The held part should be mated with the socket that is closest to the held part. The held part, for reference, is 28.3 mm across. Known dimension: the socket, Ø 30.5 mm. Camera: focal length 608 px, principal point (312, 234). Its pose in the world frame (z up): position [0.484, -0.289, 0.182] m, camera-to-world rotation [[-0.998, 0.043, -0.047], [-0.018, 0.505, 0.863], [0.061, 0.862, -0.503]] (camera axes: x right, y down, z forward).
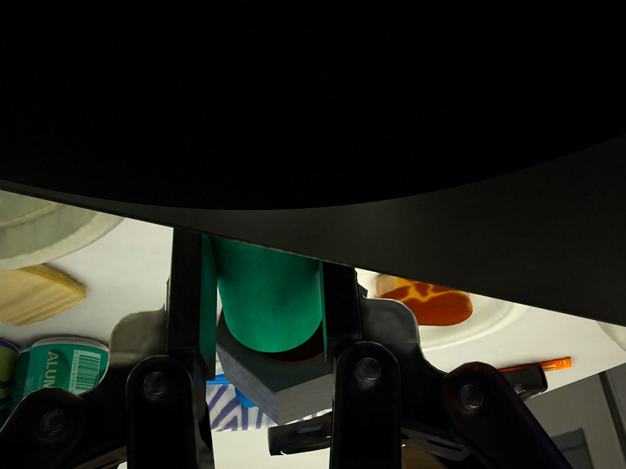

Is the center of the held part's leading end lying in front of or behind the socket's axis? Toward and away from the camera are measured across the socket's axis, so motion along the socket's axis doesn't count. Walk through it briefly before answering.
Leading end at (274, 309), socket at (292, 314)
Gap along the axis ≈ 12.3 mm
Pushed straight in, it lands at (275, 325)
Its miss has a component of 10.5 px toward the viewer
Scale that way ≈ 3.03 px/mm
Offset = 10.5 / 3.03 = 3.5 mm
Answer: in front
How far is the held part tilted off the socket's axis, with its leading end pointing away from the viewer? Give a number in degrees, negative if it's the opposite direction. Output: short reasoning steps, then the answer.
If it were straight, the held part would be seen about 23° from end-on
It's seen about 33° from end-on
Its back end leans 33 - 23 = 10° away from the viewer, so its leading end points toward the viewer
Answer: -10
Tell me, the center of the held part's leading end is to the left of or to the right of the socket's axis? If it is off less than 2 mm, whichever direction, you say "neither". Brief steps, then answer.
Leading end at (274, 309), socket at (292, 314)
Gap along the axis ≈ 12.3 mm
Pushed straight in, it lands at (275, 325)
Its miss has a component of 17.2 px to the left
Scale that way ≈ 3.26 px/mm
Offset = 17.2 / 3.26 = 5.3 mm
Answer: left
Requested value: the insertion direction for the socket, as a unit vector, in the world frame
[0.00, 1.00, 0.00]
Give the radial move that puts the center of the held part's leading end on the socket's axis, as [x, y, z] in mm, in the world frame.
[-5.2, 0.0, -3.6]
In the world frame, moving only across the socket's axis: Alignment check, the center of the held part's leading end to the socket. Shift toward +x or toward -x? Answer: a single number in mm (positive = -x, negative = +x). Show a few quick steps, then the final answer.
Move to the right ≈ 5.3 mm, along [-1.00, 0.00, -0.02]
Move away from the viewer ≈ 3.5 mm, along [0.02, 0.00, -1.00]
x: 5.3 × -1.0 + 3.5 × 0.02 = -5.2 mm
Answer: 5.2
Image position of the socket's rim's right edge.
(341, 310)
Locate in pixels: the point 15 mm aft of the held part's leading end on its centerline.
(270, 279)
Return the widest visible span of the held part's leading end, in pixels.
98 px
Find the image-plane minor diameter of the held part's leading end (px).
82 px
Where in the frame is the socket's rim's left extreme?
(242, 317)
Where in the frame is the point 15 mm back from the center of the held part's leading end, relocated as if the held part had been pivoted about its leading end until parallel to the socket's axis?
(272, 287)
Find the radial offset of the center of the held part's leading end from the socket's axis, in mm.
6.3 mm
